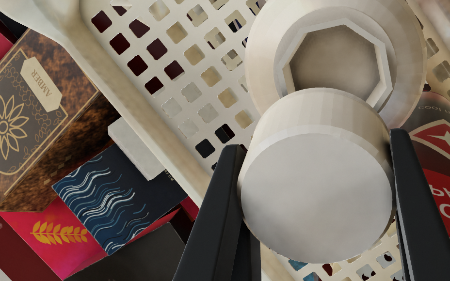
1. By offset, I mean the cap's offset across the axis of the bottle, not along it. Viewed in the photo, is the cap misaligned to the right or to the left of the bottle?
Left
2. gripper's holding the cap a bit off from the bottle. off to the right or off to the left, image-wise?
to the left
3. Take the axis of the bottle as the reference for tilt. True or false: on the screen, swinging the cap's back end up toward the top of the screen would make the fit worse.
False
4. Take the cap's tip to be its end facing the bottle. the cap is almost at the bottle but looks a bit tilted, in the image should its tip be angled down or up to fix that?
its tip should be angled down.
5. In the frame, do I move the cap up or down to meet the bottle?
up
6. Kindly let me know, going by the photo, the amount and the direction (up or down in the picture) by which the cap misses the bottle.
Down, 18.0 mm
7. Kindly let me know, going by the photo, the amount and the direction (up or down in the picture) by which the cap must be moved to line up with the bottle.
Up, 18.0 mm
